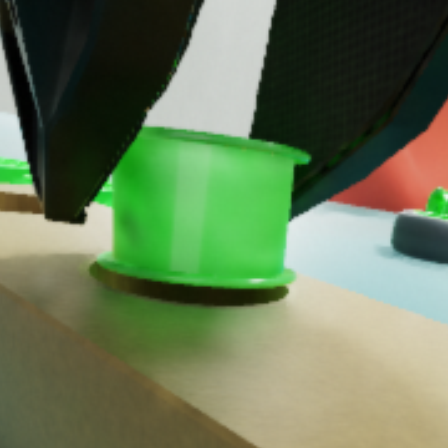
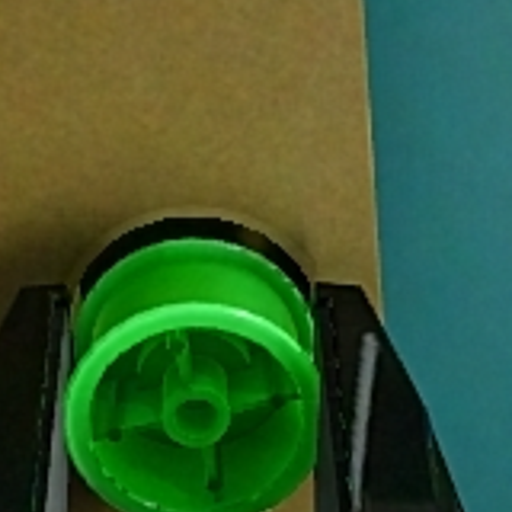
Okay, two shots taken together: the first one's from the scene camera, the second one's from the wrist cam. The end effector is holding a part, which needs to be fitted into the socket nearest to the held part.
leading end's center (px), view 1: (200, 270)
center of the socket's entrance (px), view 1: (192, 277)
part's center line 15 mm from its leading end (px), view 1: (206, 151)
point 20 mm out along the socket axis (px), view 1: (204, 118)
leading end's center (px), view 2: (194, 346)
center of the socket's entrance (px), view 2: (194, 325)
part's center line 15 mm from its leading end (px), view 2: (195, 418)
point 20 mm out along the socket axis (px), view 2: (192, 436)
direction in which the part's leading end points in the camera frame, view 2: [-0.03, -0.47, 0.88]
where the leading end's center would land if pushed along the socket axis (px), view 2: (194, 339)
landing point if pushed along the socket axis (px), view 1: (199, 280)
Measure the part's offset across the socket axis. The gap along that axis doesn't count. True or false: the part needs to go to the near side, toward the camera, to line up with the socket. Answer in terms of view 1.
False
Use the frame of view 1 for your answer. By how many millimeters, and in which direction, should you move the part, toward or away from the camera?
1.6 mm away from the camera
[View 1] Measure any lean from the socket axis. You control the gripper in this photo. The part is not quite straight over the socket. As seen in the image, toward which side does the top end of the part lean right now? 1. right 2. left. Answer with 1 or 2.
2
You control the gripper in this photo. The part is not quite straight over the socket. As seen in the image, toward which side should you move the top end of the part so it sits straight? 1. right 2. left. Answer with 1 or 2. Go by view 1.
1
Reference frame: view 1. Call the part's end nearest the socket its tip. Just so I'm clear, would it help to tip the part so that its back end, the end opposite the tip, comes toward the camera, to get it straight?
Yes
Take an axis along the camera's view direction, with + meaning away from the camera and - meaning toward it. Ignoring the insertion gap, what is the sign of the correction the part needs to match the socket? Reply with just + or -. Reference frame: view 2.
-
